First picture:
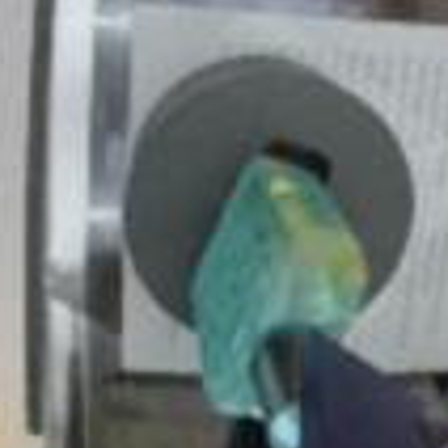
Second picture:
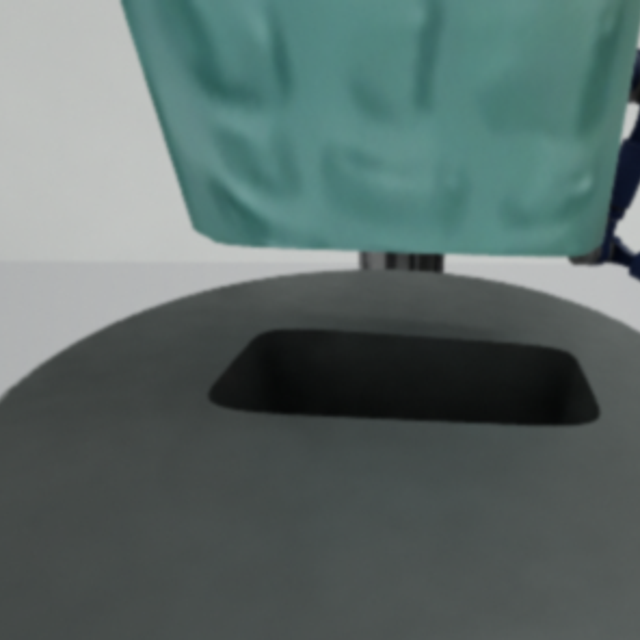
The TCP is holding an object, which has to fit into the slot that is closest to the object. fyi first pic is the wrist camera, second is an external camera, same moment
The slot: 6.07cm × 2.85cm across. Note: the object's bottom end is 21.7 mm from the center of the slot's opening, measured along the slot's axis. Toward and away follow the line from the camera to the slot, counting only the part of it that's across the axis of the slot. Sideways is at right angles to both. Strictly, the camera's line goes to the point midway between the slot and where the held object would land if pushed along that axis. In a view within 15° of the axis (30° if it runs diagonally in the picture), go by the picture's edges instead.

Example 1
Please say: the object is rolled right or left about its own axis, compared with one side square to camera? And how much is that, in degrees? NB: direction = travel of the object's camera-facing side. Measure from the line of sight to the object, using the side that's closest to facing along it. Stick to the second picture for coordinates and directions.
6° left
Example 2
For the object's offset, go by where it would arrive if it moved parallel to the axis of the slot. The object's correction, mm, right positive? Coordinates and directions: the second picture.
2 mm
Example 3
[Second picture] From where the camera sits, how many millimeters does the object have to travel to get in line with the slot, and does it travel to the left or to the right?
2 mm, to the right
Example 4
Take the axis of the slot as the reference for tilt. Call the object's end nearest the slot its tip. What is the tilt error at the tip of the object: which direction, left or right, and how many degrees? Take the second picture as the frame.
Right, 4°
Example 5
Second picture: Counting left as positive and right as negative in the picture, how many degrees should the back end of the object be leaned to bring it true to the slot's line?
-4°
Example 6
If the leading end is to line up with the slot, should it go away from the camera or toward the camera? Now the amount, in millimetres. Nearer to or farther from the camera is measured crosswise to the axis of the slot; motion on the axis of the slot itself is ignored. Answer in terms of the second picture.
10 mm toward
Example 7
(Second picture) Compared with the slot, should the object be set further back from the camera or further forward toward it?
Further forward
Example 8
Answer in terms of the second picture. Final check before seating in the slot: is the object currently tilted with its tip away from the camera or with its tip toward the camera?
It is tilted with its tip 2° away from the camera.
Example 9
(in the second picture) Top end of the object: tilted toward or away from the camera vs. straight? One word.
toward
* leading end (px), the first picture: (253, 236)
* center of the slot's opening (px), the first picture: (272, 219)
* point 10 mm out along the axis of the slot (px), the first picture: (276, 228)
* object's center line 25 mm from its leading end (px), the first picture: (264, 269)
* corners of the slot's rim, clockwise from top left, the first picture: (268, 134), (337, 159), (276, 297), (208, 276)
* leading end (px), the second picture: (413, 229)
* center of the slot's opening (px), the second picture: (420, 372)
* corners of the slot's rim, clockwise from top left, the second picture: (264, 325), (572, 347), (609, 429), (190, 410)
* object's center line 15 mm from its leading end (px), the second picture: (408, 125)
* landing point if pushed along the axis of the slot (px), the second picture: (412, 346)
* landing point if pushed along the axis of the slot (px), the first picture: (247, 216)
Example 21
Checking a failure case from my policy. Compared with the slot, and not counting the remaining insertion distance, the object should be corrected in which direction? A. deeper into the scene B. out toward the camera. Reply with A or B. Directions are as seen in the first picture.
A
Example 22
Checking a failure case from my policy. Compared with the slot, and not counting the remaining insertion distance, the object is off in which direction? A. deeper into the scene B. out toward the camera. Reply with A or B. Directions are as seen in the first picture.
B
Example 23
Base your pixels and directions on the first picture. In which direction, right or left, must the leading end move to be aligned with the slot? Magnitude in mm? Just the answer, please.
9 mm right
